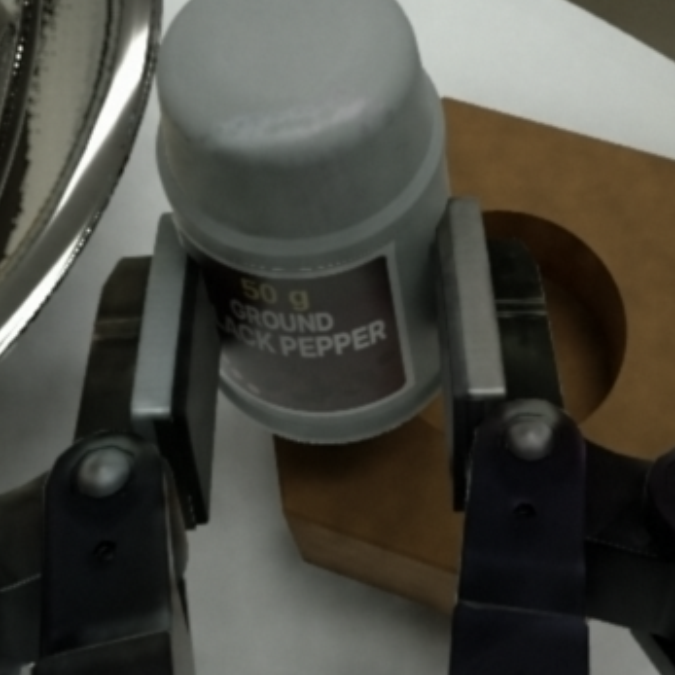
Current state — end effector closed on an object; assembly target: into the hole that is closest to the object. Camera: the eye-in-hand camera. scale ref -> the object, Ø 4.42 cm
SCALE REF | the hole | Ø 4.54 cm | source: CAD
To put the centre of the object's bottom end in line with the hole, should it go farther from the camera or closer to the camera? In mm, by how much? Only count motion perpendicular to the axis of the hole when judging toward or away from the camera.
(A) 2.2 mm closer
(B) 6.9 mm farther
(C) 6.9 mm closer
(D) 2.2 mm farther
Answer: B

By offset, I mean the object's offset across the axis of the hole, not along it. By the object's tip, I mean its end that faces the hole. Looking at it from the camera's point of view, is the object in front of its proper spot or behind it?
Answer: front

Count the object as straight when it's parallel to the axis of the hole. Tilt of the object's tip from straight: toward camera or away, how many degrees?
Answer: Toward, 4°

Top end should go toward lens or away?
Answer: toward

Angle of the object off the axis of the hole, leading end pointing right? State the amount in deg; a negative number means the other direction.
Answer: 1
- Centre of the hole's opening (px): [501, 322]
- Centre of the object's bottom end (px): [335, 312]
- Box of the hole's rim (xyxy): [376, 210, 627, 447]
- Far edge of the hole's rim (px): [493, 210]
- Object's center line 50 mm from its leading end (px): [303, 134]
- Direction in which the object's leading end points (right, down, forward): [0.03, 0.63, 0.78]
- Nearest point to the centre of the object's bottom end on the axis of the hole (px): [507, 267]
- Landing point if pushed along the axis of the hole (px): [345, 364]
